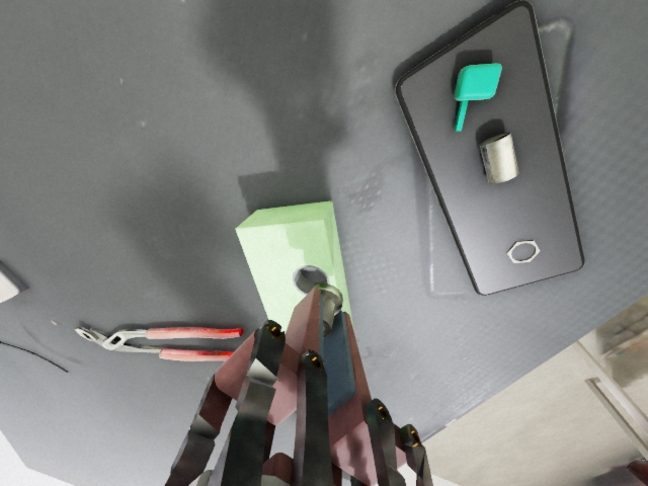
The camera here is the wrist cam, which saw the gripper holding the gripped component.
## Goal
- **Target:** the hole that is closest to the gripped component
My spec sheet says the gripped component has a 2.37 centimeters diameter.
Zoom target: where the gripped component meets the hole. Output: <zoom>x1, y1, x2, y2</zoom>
<zoom>260, 210, 400, 350</zoom>
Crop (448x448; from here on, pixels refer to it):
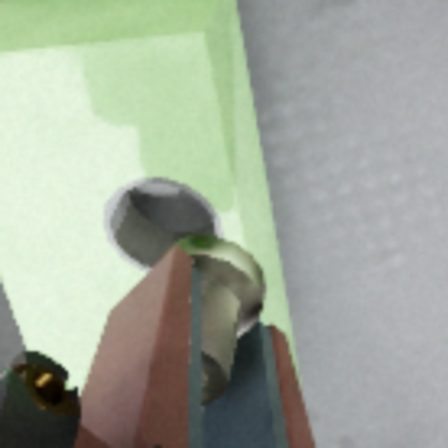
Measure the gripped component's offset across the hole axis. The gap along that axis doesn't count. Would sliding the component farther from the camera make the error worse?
No
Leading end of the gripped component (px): (211, 279)
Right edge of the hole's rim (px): (215, 245)
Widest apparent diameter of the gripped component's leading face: 112 px
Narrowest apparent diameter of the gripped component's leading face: 84 px
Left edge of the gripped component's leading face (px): (157, 262)
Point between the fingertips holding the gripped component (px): (197, 333)
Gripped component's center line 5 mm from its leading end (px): (206, 295)
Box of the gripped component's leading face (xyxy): [157, 235, 265, 321]
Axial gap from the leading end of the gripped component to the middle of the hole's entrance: 19.9 mm
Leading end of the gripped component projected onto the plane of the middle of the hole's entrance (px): (224, 224)
